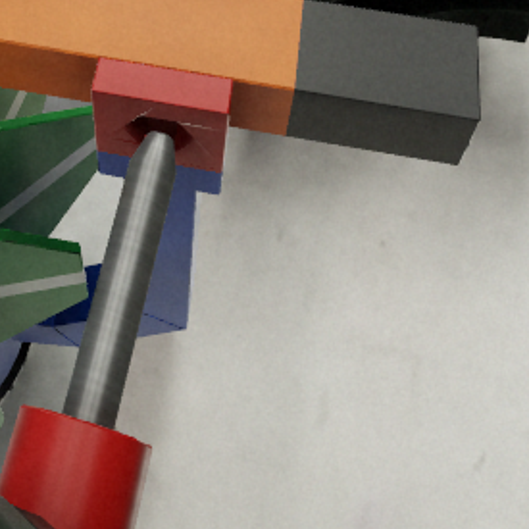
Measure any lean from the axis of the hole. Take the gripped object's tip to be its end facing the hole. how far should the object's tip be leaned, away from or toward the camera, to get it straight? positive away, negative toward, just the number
+9°

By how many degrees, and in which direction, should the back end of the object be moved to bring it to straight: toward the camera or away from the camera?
9°, toward the camera

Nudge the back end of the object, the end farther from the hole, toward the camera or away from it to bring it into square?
Toward the camera

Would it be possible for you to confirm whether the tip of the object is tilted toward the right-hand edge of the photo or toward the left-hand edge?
It is tilted toward the right-hand edge.

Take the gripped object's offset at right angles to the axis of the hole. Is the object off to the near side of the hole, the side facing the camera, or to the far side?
near

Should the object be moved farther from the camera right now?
Yes

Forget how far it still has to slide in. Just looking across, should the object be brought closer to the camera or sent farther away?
farther away
